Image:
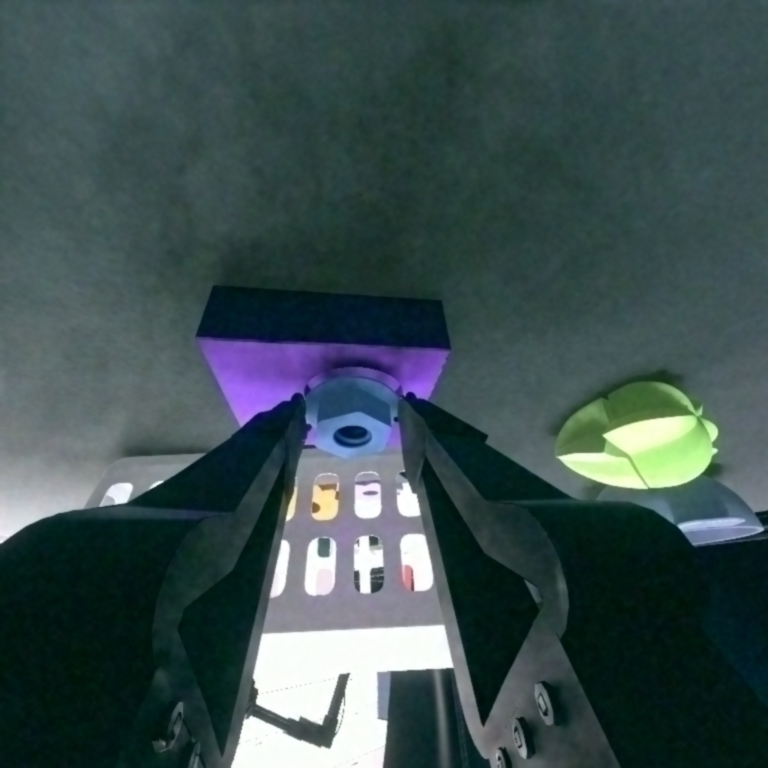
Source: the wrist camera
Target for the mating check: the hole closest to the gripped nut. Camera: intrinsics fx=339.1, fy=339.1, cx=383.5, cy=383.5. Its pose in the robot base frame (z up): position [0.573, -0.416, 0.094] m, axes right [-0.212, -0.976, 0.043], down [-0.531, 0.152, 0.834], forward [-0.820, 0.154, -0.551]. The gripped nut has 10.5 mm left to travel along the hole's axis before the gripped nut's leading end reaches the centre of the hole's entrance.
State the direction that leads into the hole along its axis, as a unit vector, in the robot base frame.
[0.00, 0.00, -1.00]

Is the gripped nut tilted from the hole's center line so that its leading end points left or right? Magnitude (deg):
left, 0.4°

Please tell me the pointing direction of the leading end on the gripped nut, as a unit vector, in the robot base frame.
[-0.16, 0.06, -0.98]

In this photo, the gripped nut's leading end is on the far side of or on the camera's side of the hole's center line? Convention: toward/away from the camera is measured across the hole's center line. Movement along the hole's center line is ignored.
camera's side

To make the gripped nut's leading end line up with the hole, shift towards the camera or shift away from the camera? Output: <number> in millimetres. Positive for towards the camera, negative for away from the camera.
-8.9

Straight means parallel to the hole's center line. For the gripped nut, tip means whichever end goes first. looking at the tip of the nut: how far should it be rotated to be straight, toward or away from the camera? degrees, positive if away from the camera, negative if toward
-10.0°

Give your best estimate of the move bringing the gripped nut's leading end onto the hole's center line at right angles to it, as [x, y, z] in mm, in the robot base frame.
[-8.7, 2.0, 0.0]
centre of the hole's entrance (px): (354, 396)
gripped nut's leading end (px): (352, 408)
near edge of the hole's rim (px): (354, 367)
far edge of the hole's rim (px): (353, 419)
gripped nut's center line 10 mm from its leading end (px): (352, 431)
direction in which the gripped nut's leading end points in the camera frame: [-0.06, -0.72, 0.69]
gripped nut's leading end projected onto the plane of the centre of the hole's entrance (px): (352, 383)
